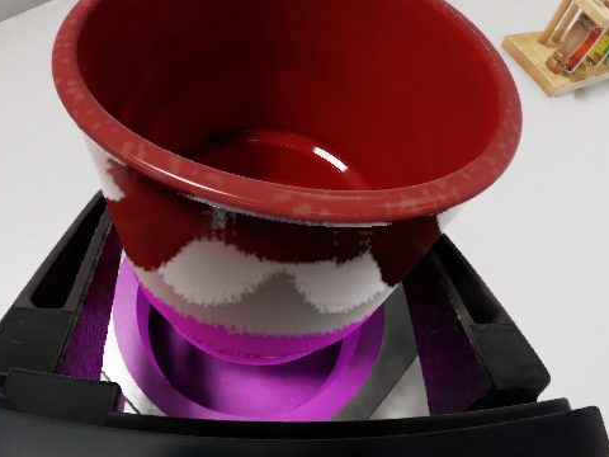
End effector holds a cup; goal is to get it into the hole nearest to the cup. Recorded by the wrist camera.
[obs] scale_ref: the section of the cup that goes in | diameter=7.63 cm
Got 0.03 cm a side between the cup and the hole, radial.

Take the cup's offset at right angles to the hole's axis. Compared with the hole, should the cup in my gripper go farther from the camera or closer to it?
It should go closer to the camera.

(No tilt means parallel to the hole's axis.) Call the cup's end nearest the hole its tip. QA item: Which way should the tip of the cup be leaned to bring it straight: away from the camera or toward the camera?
The tip should be leaned 5° away from the camera.
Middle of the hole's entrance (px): (251, 299)
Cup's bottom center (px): (256, 264)
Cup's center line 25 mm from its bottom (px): (264, 222)
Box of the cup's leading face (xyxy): [152, 182, 356, 365]
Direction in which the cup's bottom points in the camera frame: [0.01, 0.51, 0.86]
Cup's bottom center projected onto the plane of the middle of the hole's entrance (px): (255, 270)
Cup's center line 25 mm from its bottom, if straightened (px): (262, 228)
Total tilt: 5 degrees
